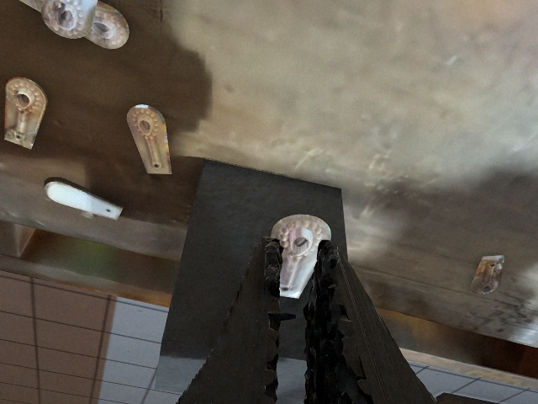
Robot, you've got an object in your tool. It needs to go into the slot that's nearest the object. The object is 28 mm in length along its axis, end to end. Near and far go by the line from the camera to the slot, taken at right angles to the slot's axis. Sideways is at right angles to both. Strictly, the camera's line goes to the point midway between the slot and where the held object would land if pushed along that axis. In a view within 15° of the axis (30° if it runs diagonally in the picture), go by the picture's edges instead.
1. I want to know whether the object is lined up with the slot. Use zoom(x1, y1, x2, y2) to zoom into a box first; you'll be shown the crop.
zoom(170, 170, 350, 350)
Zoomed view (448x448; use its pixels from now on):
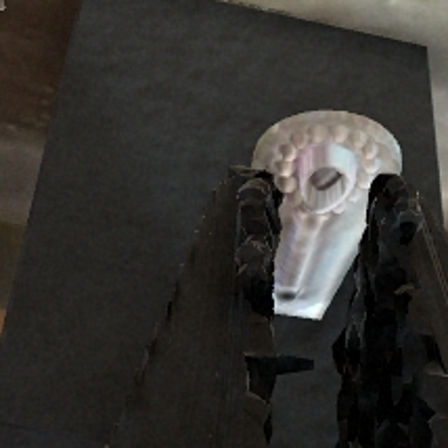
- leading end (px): (277, 310)
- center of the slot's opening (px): (257, 362)
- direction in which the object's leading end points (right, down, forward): [-0.16, 0.68, 0.71]
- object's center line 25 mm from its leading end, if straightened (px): (359, 147)
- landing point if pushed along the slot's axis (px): (243, 376)
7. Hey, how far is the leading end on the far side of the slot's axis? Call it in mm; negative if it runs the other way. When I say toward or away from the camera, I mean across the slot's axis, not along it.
-2
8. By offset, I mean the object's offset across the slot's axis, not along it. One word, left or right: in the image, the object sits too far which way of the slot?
left
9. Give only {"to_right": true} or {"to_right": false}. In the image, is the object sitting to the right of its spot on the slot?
{"to_right": false}
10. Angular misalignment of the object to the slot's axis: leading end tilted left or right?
right
